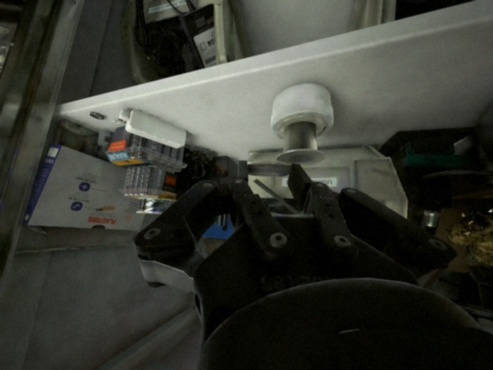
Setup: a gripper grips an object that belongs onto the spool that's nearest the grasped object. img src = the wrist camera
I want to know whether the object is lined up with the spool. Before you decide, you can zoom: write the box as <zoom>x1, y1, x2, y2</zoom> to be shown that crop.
<zoom>160, 50, 340, 230</zoom>
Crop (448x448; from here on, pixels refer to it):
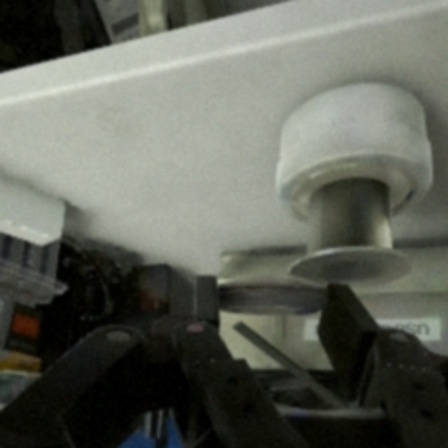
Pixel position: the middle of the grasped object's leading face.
(269, 280)
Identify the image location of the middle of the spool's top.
(348, 272)
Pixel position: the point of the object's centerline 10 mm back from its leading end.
(268, 307)
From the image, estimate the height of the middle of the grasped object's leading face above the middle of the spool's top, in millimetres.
5.6 mm
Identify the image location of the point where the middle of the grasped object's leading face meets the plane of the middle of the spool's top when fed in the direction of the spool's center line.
(270, 265)
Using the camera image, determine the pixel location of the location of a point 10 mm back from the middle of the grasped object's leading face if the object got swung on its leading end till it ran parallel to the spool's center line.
(268, 307)
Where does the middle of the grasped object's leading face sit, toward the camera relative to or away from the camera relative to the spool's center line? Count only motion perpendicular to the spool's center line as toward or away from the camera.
Toward
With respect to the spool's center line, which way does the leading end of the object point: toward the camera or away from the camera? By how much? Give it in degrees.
Toward, 9°
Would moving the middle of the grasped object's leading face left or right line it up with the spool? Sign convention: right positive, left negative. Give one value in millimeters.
28.4
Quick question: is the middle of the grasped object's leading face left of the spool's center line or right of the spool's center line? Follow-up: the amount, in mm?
Left, 28.4 mm
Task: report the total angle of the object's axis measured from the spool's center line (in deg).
9°
